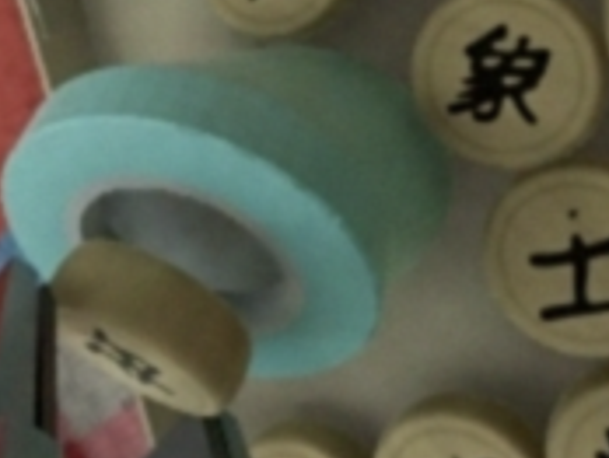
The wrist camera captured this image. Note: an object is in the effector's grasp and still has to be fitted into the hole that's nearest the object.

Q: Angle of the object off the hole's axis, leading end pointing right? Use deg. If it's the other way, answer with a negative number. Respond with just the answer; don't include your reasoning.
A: 6
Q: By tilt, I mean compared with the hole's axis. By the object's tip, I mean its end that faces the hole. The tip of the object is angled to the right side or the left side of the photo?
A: It is angled to the right side.
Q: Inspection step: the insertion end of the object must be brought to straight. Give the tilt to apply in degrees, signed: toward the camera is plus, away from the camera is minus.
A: -14°
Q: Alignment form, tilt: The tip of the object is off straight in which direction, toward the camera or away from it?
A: The tip is off straight by 14° toward the camera.
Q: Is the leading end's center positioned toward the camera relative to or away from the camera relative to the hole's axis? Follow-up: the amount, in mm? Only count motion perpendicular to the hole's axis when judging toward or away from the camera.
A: toward, 0.3 mm
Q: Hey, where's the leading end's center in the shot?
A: (167, 291)
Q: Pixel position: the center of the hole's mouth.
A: (180, 261)
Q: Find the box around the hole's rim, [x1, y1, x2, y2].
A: [80, 187, 286, 328]
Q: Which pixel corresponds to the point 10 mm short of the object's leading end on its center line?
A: (130, 356)
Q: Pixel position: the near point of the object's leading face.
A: (177, 260)
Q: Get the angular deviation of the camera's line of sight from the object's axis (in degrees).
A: 74 deg
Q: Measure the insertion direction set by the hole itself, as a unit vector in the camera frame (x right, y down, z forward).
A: [0.34, -0.64, 0.69]
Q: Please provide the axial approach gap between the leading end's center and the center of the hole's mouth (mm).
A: 5.2 mm
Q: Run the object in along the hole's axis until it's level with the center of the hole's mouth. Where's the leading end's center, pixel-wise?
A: (180, 260)
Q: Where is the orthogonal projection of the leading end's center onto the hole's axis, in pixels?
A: (167, 292)
